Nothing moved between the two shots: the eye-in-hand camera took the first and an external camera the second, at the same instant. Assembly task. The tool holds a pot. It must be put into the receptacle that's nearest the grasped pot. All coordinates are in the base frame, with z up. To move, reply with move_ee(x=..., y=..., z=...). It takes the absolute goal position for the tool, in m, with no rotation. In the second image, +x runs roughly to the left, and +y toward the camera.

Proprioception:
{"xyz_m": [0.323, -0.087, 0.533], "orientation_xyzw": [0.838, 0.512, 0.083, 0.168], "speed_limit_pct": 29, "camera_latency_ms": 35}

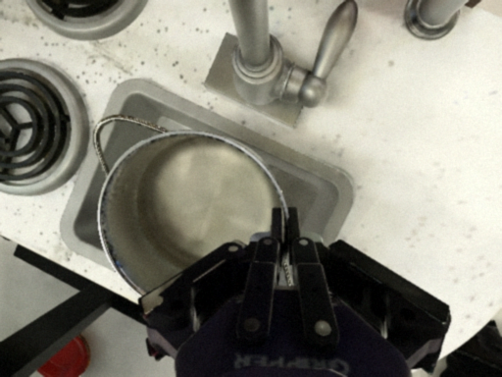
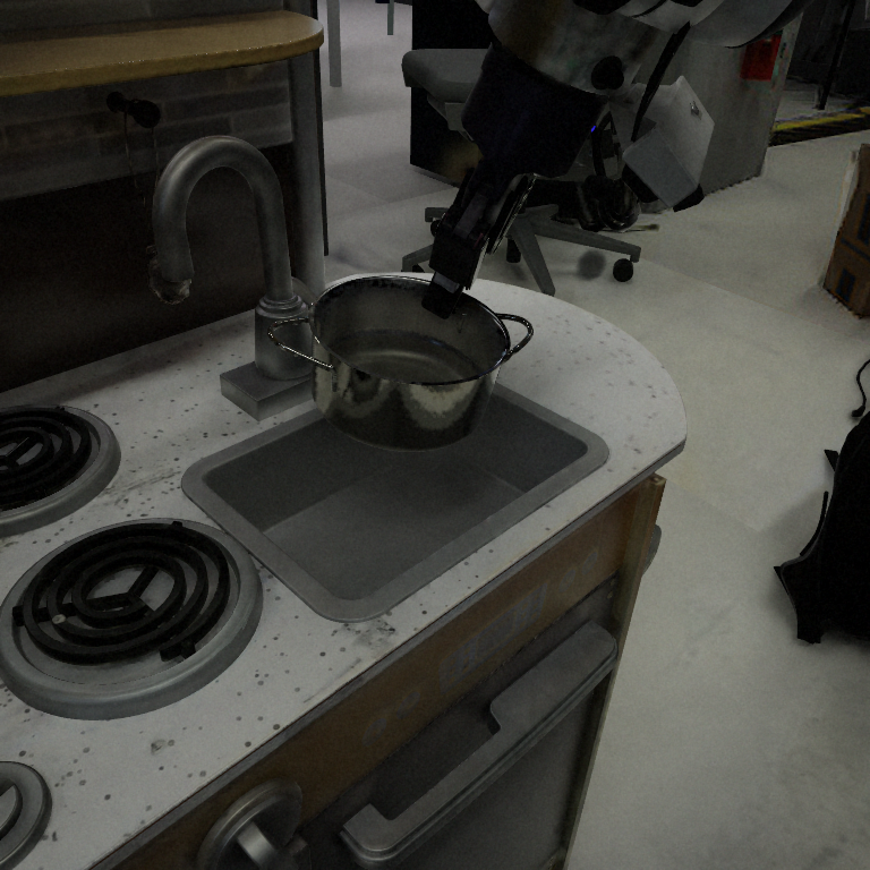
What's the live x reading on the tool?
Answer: 0.323
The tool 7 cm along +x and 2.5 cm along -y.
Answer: move_ee(x=0.393, y=-0.112, z=0.533)
